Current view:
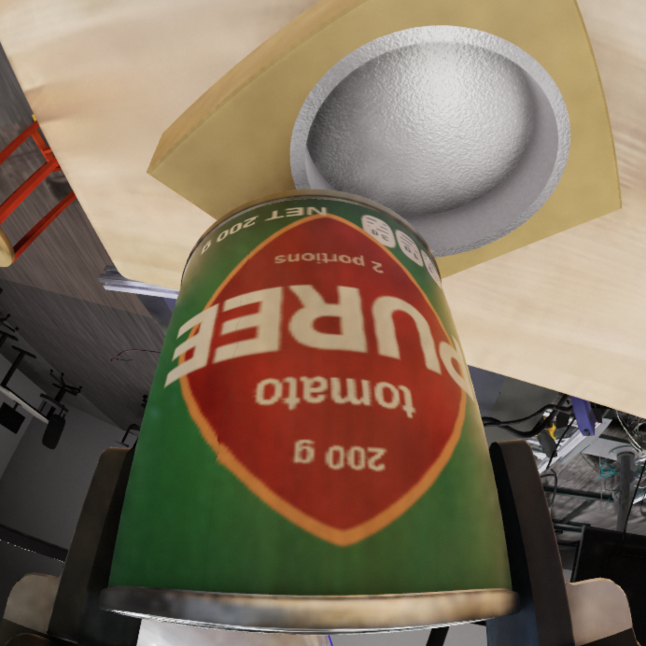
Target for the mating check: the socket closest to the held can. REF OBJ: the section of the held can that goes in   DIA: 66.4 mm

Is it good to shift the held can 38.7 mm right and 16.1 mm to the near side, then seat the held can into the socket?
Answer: No. Swing the held can's rear end 2.4° left and 11.8° to the far side, pivoting on its leading end. Then make that move, and push it straight in.
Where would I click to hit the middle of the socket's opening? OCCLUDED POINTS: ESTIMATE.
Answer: (438, 164)
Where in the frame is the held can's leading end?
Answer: (311, 304)
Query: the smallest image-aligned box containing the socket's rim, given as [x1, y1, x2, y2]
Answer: [305, 41, 558, 250]
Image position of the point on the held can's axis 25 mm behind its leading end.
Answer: (312, 384)
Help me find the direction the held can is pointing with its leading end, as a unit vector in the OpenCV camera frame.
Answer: [0.04, -0.78, 0.63]
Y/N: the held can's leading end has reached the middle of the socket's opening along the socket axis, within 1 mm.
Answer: no
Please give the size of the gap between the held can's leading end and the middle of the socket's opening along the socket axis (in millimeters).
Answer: 27.9
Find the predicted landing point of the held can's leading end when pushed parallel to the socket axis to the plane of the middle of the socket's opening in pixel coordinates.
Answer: (309, 227)
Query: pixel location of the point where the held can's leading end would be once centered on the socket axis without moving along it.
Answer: (466, 241)
